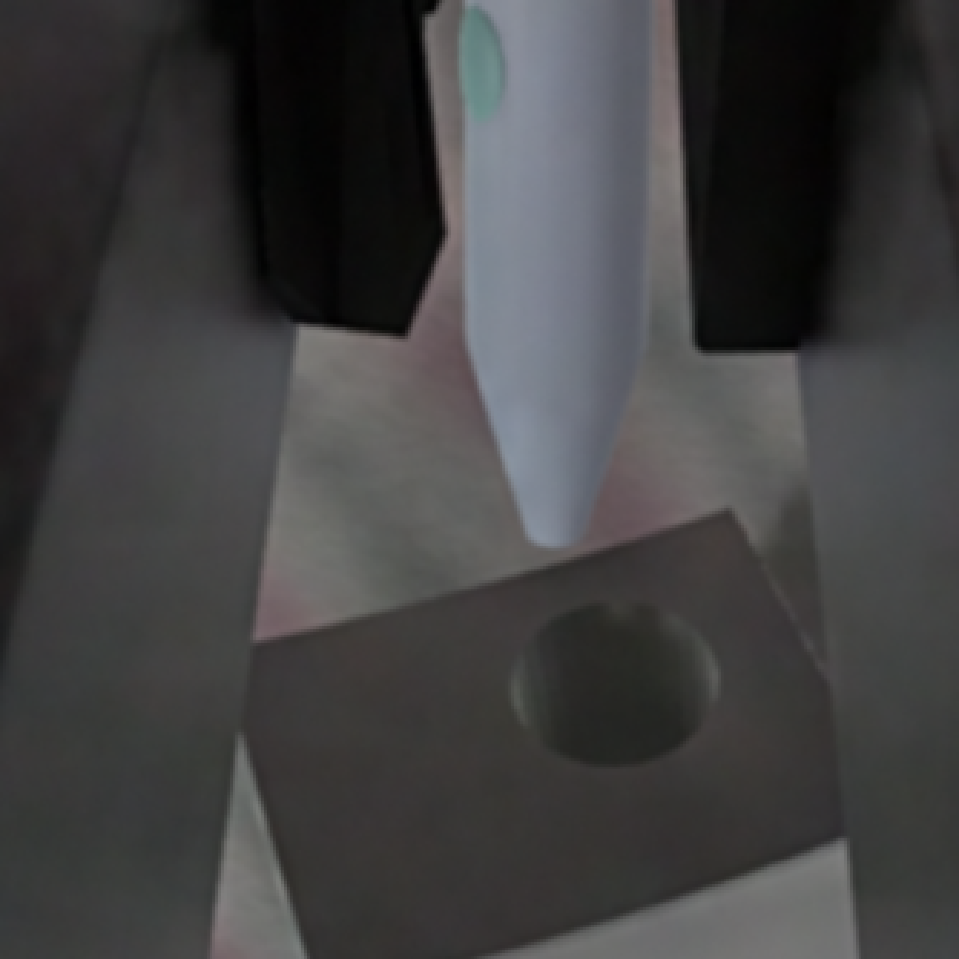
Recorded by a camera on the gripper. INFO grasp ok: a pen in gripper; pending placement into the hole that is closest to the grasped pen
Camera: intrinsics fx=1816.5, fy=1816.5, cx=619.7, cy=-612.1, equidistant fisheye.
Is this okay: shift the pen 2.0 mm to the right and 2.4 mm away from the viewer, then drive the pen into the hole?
No. That move goes the wrong way. Tilt the pen's back end 6.5° to the left and 21.4° toward the viewer, pivoting on its leading end. Move the pen 2.0 mm to the right and 2.4 mm toward the viewer. Then slide it straight in.
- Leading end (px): (555, 532)
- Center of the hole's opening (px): (614, 682)
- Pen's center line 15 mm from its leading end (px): (557, 289)
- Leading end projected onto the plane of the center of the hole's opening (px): (574, 652)
